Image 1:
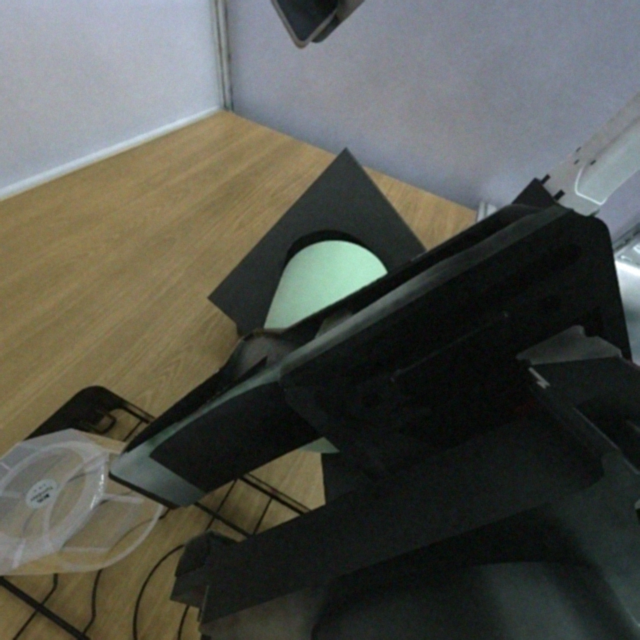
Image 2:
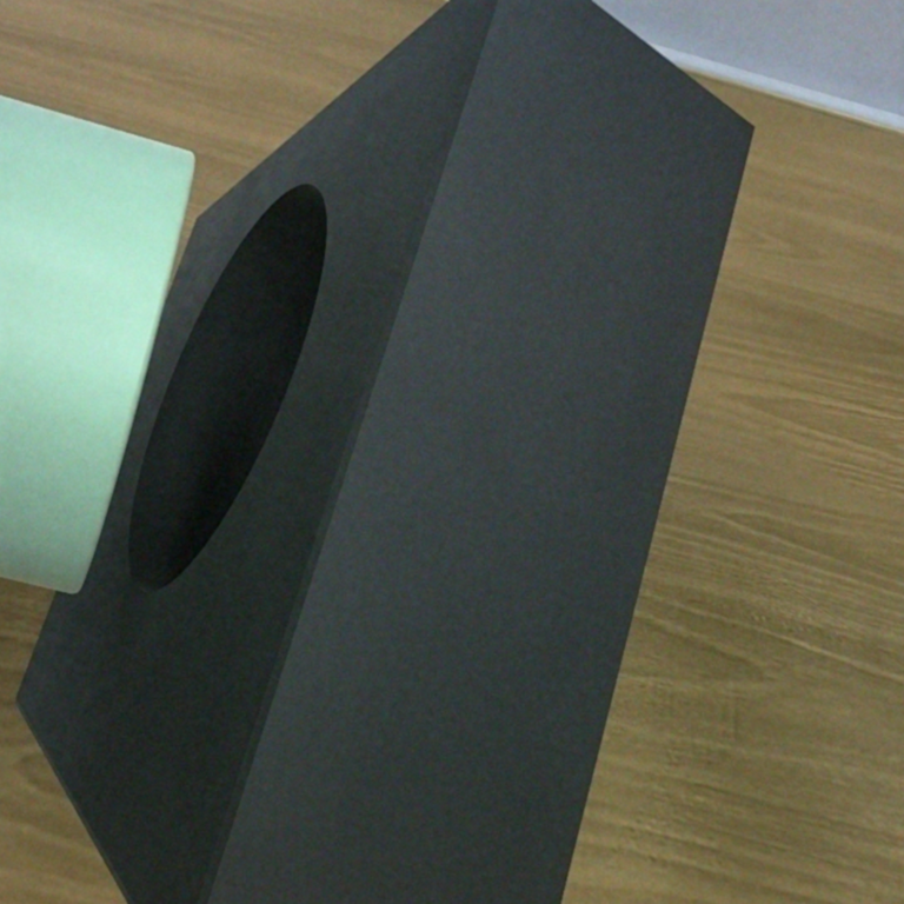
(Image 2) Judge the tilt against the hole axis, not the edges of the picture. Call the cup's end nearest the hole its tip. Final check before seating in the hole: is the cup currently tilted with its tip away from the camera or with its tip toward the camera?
It is tilted with its tip 7° toward the camera.

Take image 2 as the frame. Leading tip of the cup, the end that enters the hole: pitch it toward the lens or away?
Away

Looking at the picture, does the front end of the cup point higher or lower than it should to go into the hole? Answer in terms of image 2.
higher

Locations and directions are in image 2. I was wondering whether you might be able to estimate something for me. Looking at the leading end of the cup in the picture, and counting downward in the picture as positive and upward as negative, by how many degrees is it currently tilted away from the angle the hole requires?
-7°

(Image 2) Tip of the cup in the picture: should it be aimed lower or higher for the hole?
lower

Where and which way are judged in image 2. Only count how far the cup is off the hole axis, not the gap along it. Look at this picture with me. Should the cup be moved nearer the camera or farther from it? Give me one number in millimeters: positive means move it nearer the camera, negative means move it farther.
-5.1 mm

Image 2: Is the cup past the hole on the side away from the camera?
No

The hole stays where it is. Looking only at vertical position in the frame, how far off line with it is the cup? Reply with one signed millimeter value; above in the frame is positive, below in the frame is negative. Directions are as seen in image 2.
-4.0 mm

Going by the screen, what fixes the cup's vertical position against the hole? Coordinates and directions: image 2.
Bring it higher

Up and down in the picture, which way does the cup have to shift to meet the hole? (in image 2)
Up
